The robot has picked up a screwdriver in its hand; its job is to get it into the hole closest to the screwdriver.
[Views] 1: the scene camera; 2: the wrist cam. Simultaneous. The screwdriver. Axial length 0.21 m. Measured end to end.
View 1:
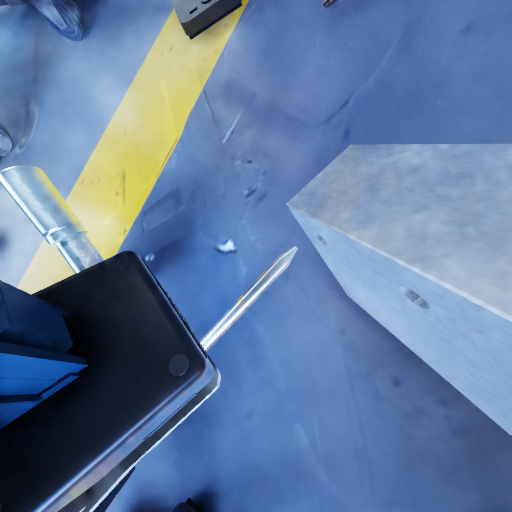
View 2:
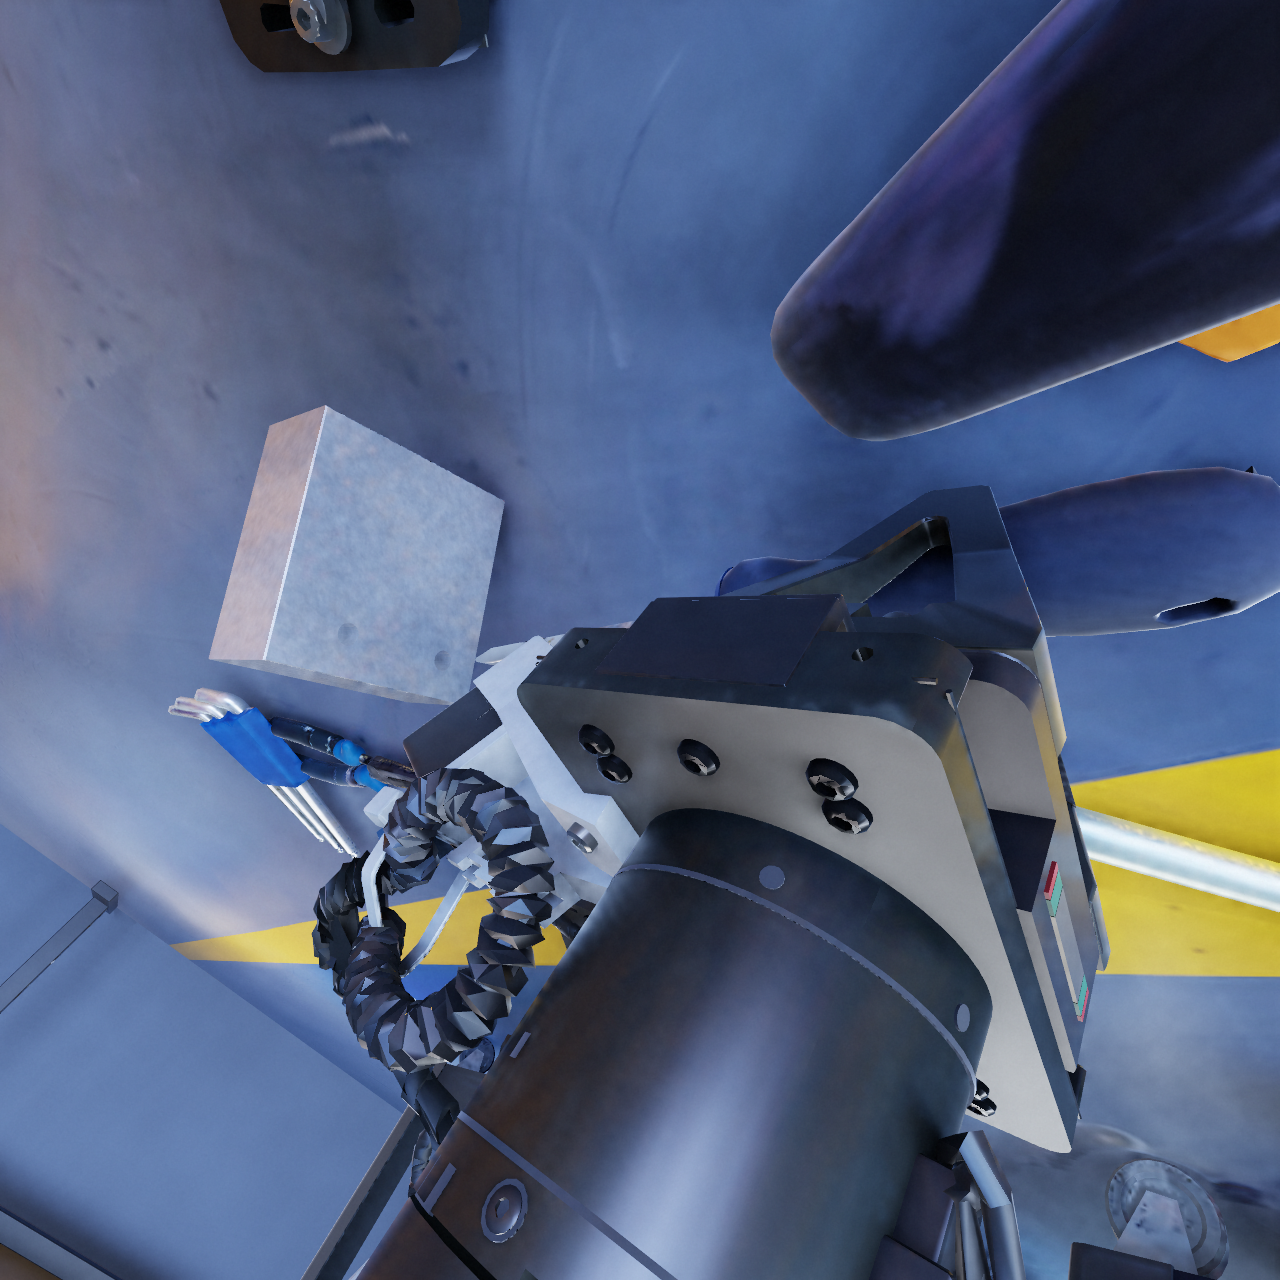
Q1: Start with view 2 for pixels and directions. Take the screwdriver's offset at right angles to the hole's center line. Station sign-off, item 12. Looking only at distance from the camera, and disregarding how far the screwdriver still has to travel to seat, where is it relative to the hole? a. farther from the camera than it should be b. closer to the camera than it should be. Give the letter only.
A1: a
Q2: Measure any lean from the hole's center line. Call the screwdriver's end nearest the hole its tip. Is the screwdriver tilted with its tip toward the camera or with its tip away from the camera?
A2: It's tilted 3° with its tip toward the camera.
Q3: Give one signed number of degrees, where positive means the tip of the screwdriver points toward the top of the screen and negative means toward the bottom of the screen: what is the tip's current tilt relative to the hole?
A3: -7
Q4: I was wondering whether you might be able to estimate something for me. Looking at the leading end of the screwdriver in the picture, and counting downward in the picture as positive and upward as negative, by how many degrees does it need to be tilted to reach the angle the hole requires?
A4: -7°
